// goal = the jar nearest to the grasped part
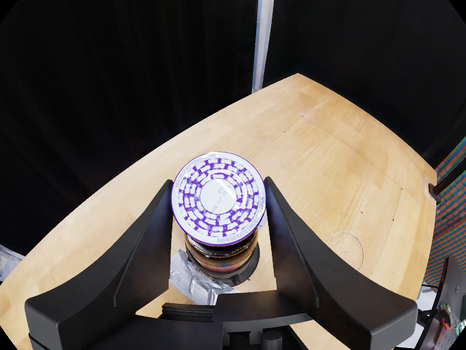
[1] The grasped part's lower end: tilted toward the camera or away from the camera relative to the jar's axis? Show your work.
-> If it were straight, the grasped part would be seen about 27° from end-on
It's seen about 12° from end-on
Its tail end leans 27 - 12 = 15° toward the camera, so its lower end points away from the camera
So: Away
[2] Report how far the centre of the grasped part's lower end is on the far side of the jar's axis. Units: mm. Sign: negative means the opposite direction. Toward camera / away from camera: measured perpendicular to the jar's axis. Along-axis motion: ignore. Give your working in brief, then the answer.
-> Lower end at x=218, y=198, jar at x=219, y=216
Gap along the axis ≈ 20.2 mm
Pushed straight on, it lands at x=219, y=210
Its miss has a component of 6.4 px away from the camera
Scale that way ≈ 1.17 px/mm
Offset = 6.4 / 1.17 = 5.5 mm
So: +5.5
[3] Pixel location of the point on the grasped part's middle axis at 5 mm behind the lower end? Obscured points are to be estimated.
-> x=218, y=196
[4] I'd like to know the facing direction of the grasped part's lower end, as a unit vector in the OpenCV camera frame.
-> [-0.04, 0.32, 0.95]
